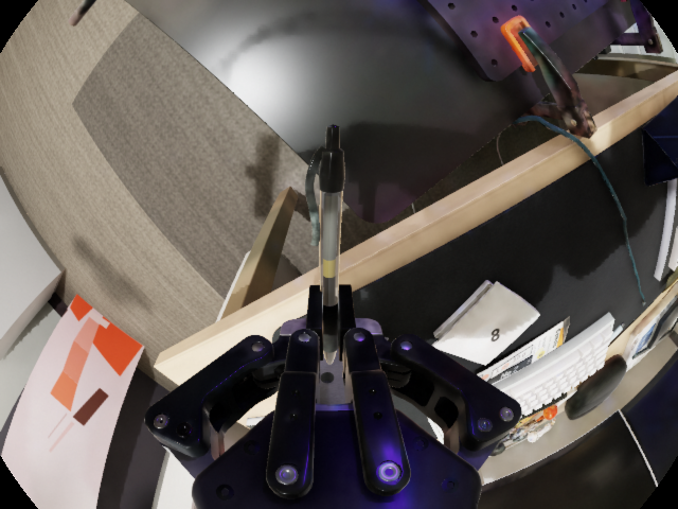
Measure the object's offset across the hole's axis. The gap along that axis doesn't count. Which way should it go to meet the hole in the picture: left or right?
Left
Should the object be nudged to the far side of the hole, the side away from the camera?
No
